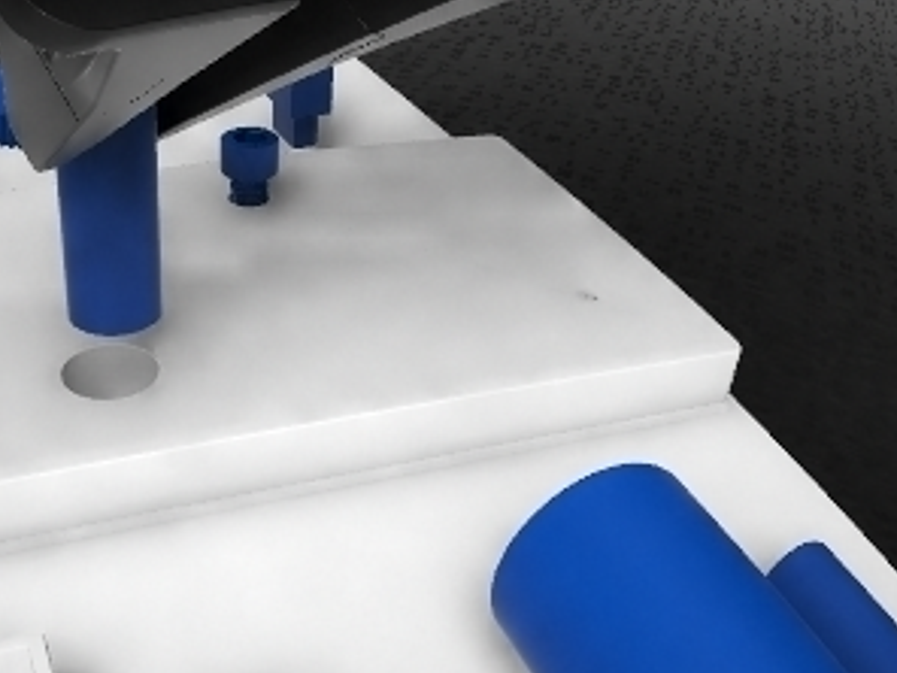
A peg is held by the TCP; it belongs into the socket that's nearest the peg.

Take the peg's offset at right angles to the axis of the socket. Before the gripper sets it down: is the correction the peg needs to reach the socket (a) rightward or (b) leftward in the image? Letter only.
b
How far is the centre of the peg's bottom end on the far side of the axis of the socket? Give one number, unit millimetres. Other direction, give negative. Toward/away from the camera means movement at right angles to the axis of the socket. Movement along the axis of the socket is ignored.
1.4
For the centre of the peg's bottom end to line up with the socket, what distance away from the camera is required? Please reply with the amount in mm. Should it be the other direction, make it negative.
-1.4
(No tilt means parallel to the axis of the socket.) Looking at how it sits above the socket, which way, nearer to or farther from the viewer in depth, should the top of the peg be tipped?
Toward the viewer
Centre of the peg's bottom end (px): [115, 315]
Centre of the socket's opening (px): [109, 370]
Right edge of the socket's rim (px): [158, 366]
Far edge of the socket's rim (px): [108, 343]
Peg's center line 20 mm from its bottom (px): [108, 205]
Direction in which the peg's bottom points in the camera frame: [0.01, 0.79, 0.61]
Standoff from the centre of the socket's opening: 10.2 mm
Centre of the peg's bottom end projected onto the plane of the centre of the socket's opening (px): [119, 365]
